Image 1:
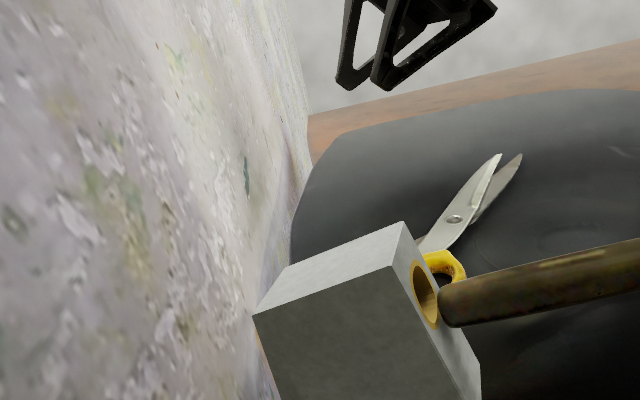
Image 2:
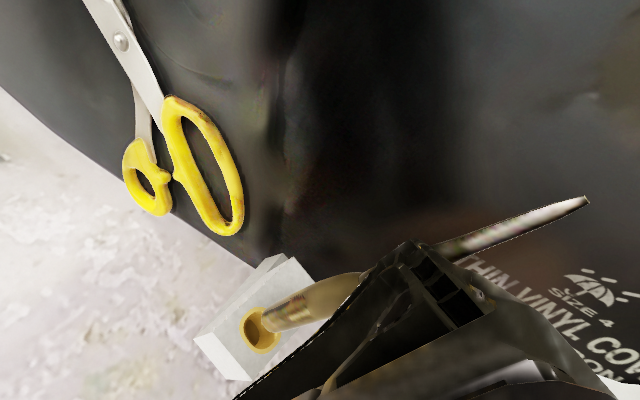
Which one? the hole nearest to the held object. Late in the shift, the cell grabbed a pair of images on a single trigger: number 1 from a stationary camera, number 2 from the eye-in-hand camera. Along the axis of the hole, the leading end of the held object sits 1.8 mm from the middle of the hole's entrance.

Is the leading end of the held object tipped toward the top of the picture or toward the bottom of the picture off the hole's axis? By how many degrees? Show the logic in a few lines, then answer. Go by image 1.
Leading end at x=441, y=308
30 mm back along its center line: x=557, y=282
If it were straight, that would be at x=554, y=273
The difference has a component of 9.3 px toward the bottom of the picture
At about 4.24 px/mm, that's 9.3 / 4.24 = 2.2 mm
Its tail end leans asin(2.2 / 30) = 4° that way, so its leading end points toward the top of the picture
Answer: Up, 4°
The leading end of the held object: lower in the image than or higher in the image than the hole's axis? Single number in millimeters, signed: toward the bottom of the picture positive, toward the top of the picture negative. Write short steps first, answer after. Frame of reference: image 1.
Leading end at x=441, y=308, hole at x=425, y=293
Gap along the axis ≈ 1.8 mm
Pushed straight in, it lands at x=434, y=310
Its miss has a component of 19.2 px toward the bottom of the picture
Scale that way ≈ 3.79 px/mm
Offset = 19.2 / 3.79 = 5.1 mm
Answer: +5.1
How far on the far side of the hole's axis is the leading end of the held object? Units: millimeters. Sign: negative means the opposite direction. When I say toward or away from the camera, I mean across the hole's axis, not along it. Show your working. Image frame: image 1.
Image 1: leading end at x=441, y=308, hole at x=425, y=293
Image 2: leading end at x=270, y=320, hole at x=260, y=329
Let g be the gap along the axis, d the offset away from image 1's camera, and s the offset downward in image 1
s ≈ 5.1 mm
In image 1 it looks 2.6 mm out along the axis: 0.96 g + 0.28 d - 0.01 s = 2.6
In image 2 it looks -3.1 mm across the axis (down is positive): -1.0 d - 0.02 s = -3.1
Solving: g = 1.9 mm, d = 3.0 mm
Answer: +3.0
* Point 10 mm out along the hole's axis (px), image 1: x=460, y=281
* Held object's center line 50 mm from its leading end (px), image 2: x=329, y=298
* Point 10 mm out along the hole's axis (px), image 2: x=268, y=327
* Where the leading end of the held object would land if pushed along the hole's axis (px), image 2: x=269, y=320
